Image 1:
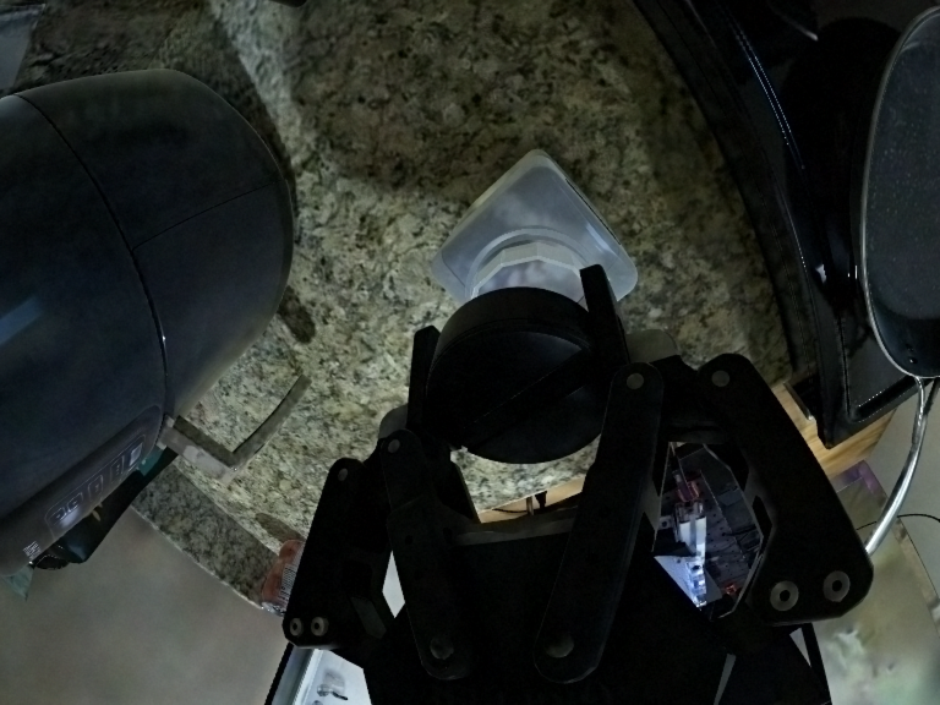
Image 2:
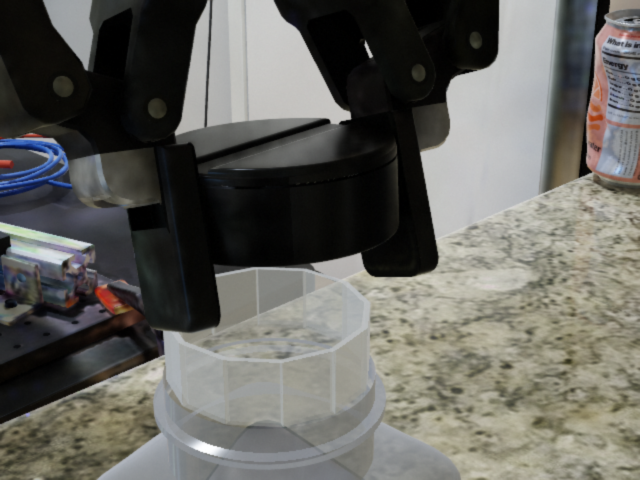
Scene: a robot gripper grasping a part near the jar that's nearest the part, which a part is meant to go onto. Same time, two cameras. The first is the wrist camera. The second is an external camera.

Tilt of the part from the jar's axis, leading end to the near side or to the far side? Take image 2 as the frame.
Near side

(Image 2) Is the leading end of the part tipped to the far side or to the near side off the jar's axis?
Near side

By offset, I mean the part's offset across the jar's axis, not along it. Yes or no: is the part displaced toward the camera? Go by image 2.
No

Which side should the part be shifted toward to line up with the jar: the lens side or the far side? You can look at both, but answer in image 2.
the lens side

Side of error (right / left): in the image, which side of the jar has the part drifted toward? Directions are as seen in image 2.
Right
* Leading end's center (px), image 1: [521, 360]
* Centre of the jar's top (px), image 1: [535, 322]
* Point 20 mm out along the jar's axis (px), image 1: [535, 352]
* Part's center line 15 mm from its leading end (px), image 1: [521, 394]
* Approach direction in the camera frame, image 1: [0.14, -0.51, 0.85]
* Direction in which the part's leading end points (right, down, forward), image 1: [0.10, -0.61, 0.78]
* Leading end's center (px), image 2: [280, 230]
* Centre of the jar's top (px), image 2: [267, 310]
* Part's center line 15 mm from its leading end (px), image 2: [276, 164]
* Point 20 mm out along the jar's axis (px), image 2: [265, 228]
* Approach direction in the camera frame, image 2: [0.00, 0.92, 0.40]
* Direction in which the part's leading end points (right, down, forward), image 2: [0.05, 0.95, 0.30]
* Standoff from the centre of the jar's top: 17.5 mm
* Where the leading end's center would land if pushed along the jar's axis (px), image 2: [281, 299]
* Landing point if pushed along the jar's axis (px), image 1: [523, 334]

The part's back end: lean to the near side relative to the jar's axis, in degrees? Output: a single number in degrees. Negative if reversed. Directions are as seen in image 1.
-6.8

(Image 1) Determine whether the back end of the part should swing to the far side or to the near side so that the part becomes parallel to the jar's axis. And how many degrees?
6.8° to the near side

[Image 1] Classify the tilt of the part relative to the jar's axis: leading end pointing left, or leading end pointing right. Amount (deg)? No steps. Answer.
1.6° left

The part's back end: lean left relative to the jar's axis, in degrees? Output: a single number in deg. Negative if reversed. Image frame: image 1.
-1.6
